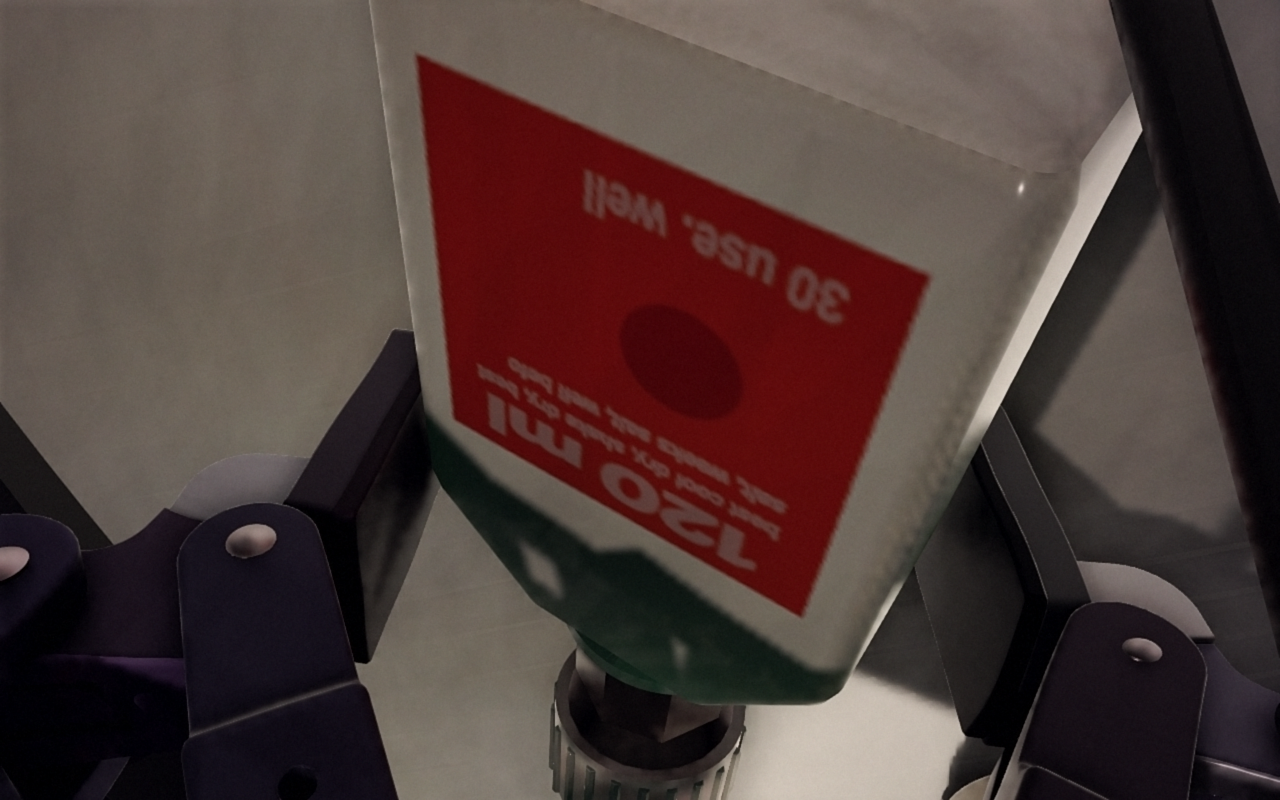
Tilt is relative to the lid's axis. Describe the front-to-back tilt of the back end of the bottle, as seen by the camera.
Leaning toward the camera
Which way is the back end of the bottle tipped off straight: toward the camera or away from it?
The back end is tipped toward the camera.
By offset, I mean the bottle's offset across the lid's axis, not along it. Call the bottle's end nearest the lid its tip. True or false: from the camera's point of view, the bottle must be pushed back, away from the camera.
False
